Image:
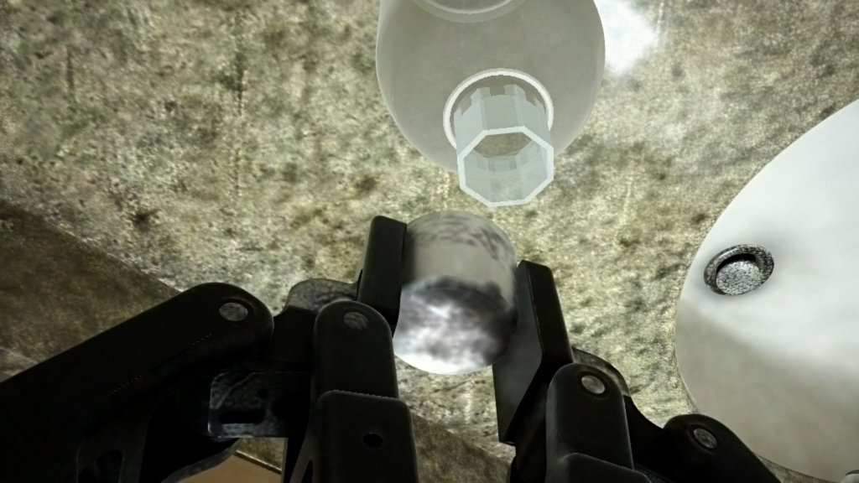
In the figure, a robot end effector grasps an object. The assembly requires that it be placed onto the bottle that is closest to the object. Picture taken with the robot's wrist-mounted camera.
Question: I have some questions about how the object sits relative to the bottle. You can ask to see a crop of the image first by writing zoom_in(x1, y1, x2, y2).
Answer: zoom_in(310, 80, 600, 370)
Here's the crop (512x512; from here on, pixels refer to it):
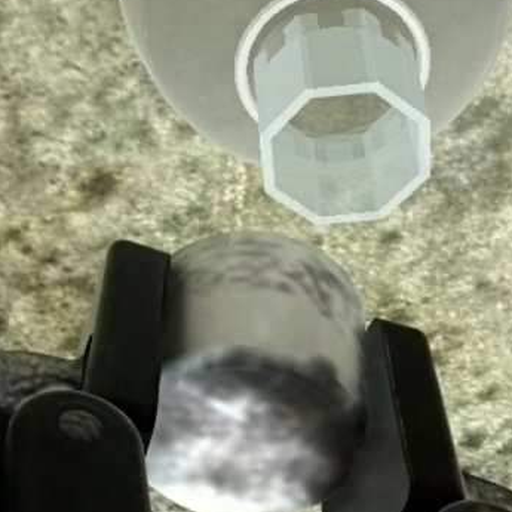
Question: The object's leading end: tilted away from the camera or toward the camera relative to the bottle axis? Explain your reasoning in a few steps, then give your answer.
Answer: Leading end at (251, 322)
20 mm back along its center line: (243, 433)
If it were straight, that would be at (257, 437)
The difference has a component of 5.3 px toward the camera
At about 6.04 px/mm, that's 5.3 / 6.04 = 0.9 mm
Its back end leans asin(0.9 / 20) = 3° that way, so its leading end points away from the camera
Answer: away
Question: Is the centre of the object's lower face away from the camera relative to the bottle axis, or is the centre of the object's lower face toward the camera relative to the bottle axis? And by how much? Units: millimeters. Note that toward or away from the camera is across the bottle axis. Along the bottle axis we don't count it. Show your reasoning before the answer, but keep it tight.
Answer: Leading end at (251, 322), bottle at (345, 157)
Gap along the axis ≈ 16.4 mm
Pushed straight on, it lands at (247, 242)
Its miss has a component of 74.7 px away from the camera
Scale that way ≈ 6.05 px/mm
Offset = 74.7 / 6.05 = 12.3 mm
Answer: away, 12.3 mm
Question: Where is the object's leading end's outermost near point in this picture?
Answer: (240, 230)
